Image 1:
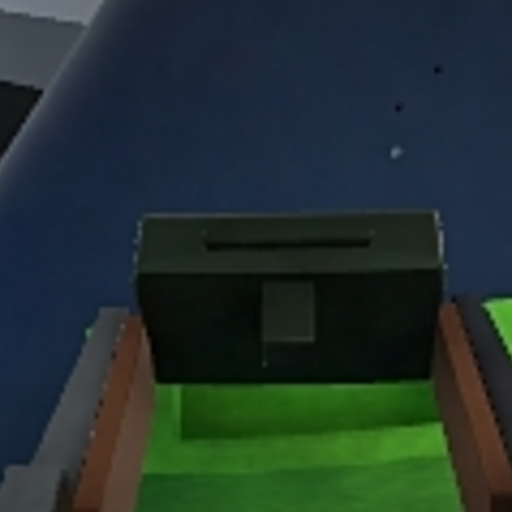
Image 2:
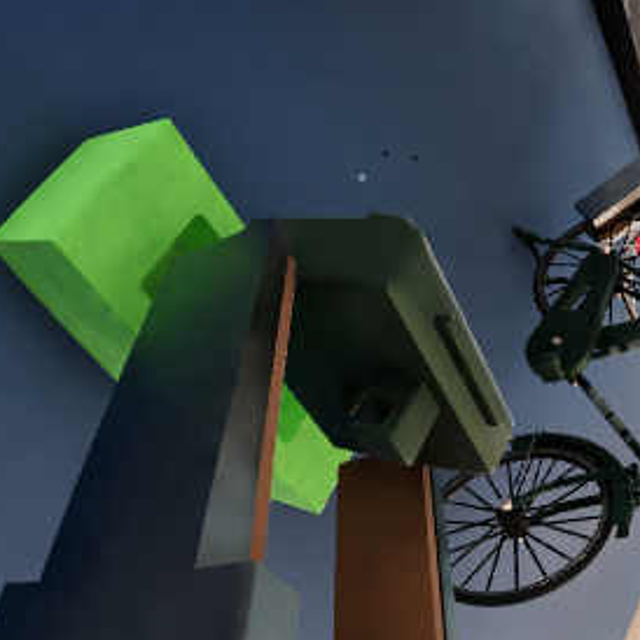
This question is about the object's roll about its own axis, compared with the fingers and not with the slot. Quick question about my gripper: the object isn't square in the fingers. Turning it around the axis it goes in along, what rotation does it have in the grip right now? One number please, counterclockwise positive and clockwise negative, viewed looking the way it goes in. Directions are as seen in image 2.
-1.7°

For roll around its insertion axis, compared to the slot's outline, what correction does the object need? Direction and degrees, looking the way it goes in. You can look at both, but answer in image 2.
Counterclockwise 3.5°

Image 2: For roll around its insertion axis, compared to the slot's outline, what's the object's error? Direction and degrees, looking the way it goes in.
Clockwise 3.5°

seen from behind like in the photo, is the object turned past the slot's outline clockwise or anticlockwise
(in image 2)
clockwise

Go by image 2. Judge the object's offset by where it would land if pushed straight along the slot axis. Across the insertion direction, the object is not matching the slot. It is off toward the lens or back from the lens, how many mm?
Toward the lens, 3 mm.

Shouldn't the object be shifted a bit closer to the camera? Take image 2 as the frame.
No

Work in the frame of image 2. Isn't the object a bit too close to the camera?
Yes
